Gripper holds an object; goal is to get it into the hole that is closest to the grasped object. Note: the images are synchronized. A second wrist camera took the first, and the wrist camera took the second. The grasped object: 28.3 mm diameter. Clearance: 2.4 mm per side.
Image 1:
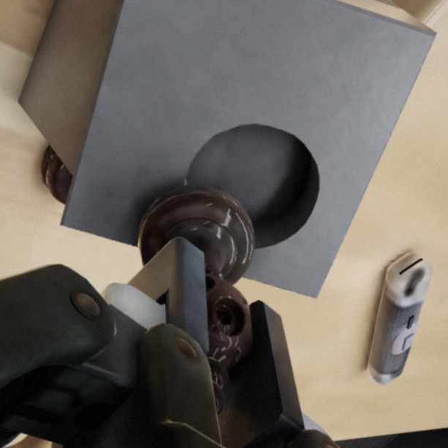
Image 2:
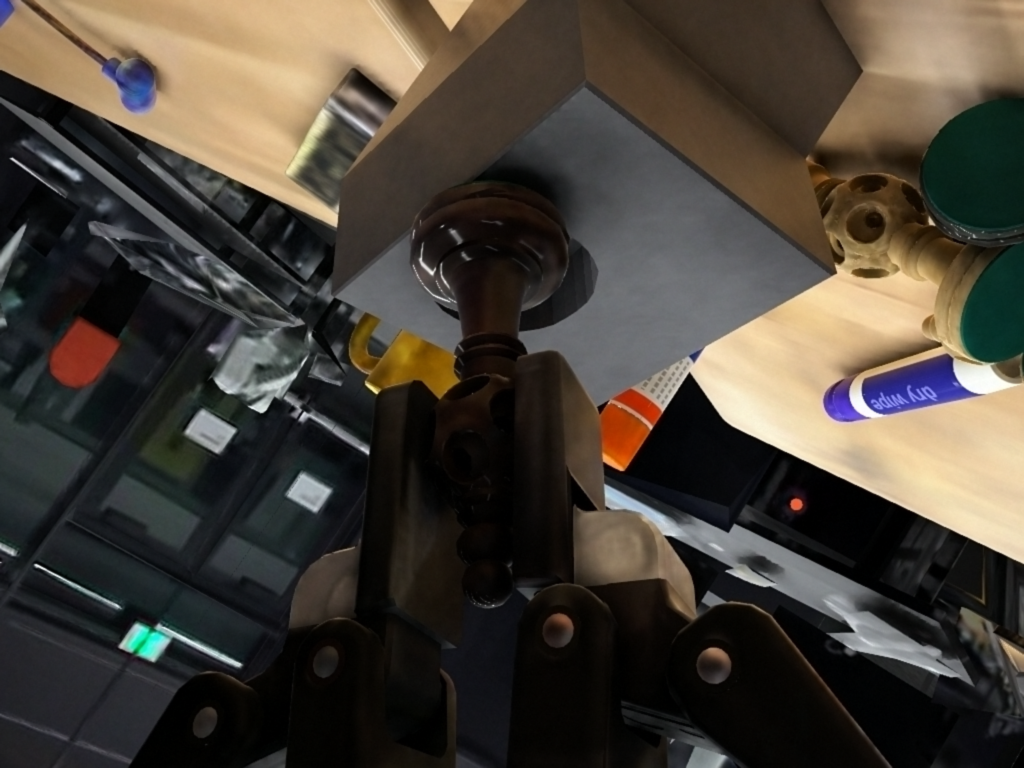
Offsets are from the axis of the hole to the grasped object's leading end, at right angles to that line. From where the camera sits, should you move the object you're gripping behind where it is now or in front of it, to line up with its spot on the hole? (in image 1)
In front

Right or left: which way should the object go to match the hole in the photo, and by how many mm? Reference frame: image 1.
Right, 15 mm
